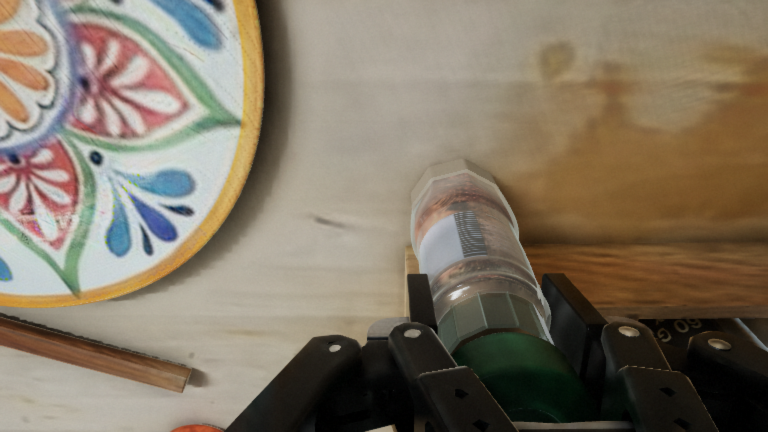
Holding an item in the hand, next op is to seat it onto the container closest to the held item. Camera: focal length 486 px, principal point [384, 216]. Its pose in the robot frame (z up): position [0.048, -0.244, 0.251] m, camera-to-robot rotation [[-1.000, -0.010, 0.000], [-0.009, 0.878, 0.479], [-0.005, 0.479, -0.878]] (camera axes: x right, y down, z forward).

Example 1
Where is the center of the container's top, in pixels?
[498, 368]

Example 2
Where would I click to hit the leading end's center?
[504, 392]

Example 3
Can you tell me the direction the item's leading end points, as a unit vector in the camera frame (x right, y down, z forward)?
[0.02, -0.33, 0.94]

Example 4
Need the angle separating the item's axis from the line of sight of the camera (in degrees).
40.8

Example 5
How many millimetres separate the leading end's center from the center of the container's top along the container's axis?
7.2 mm

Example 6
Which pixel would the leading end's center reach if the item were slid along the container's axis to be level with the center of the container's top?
[499, 372]

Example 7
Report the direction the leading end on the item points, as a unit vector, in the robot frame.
[-0.02, 0.16, -0.99]

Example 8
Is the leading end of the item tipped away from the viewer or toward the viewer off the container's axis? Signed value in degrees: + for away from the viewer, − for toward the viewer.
9.0

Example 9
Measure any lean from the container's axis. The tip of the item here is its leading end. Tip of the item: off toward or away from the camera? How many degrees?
Away, 9.0°

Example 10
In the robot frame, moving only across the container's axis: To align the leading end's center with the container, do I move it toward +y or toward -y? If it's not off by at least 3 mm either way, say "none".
none

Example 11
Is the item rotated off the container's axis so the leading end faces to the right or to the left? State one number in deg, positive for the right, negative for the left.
-1.9

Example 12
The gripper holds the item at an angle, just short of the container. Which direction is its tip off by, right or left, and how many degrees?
Left, 1.9 degrees

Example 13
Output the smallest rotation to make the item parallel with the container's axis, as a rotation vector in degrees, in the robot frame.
[-9, -1, 0]

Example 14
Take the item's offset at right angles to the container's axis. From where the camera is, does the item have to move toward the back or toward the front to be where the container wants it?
front

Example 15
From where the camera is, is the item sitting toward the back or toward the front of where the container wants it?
back

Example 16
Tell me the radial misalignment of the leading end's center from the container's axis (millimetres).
1.8
